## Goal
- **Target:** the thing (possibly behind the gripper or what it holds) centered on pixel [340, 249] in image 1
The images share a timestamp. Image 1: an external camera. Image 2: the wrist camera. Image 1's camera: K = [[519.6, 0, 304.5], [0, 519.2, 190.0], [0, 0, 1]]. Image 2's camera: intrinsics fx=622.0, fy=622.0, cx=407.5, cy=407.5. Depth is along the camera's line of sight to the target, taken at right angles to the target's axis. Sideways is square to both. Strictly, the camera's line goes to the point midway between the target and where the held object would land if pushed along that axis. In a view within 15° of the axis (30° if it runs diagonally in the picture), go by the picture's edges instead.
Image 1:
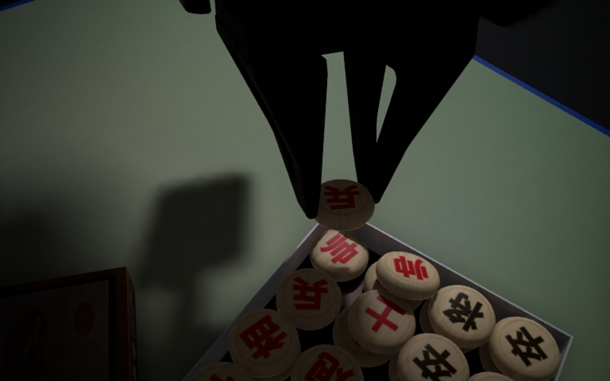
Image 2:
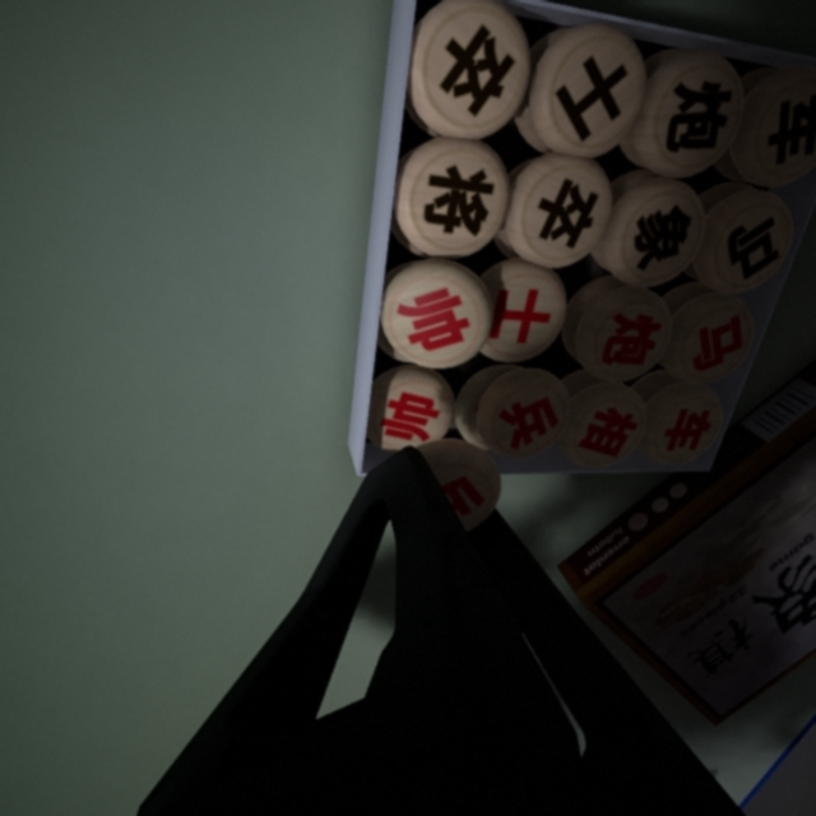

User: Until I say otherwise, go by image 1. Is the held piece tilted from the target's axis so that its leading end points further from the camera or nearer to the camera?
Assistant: Nearer

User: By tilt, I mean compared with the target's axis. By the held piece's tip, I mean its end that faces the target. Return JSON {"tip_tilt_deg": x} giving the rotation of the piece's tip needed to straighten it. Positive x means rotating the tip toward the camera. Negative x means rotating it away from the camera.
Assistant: {"tip_tilt_deg": -8.4}

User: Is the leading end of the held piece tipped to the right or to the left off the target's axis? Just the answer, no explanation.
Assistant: Right

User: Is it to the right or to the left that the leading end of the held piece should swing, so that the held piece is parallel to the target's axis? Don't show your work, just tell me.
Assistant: Left
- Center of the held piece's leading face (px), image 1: (341, 211)
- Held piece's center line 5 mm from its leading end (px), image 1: (341, 202)
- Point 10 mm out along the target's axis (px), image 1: (342, 236)
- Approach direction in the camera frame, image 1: [-0.05, 0.65, 0.76]
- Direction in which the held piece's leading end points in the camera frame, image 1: [0.00, 0.76, 0.65]
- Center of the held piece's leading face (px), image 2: (441, 477)
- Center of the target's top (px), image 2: (411, 417)
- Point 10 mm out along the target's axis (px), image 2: (420, 435)
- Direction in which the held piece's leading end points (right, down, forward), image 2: [-0.11, -0.56, 0.82]
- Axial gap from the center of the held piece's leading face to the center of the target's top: 26.9 mm
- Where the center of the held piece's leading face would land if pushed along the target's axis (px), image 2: (414, 424)
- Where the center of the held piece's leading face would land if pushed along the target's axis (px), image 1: (334, 248)
